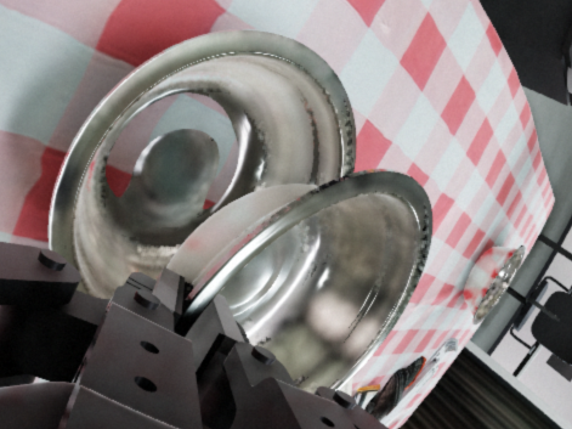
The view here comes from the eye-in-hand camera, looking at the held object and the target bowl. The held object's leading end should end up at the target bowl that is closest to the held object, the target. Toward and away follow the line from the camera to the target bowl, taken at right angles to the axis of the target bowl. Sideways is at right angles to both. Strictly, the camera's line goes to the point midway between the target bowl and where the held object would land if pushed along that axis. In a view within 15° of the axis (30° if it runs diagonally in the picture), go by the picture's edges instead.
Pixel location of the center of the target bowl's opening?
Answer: (228, 214)
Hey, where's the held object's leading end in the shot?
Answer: (240, 273)
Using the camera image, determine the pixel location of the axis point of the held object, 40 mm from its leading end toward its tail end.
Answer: (303, 337)
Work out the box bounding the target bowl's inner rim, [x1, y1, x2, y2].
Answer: [68, 53, 343, 337]
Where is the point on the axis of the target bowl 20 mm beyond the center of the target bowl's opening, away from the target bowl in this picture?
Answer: (259, 242)
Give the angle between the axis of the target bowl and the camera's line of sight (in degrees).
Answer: 46°
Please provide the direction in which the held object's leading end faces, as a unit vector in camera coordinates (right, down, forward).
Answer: [-0.53, -0.50, 0.69]
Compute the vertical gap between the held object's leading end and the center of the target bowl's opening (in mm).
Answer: 4.1 mm
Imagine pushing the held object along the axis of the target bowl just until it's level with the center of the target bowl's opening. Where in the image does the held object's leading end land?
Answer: (235, 267)
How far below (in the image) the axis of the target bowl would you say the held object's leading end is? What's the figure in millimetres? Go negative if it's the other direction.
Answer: 13.2
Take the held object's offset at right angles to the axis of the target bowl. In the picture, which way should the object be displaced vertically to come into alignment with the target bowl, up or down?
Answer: Up
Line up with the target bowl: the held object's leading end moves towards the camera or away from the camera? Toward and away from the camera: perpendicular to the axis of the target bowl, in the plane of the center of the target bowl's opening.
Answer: towards
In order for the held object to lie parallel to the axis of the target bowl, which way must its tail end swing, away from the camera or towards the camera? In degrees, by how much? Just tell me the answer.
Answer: towards, 1°
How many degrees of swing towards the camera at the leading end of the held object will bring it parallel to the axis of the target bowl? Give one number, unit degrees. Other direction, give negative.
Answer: -1
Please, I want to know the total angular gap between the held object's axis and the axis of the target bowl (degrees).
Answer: 1°
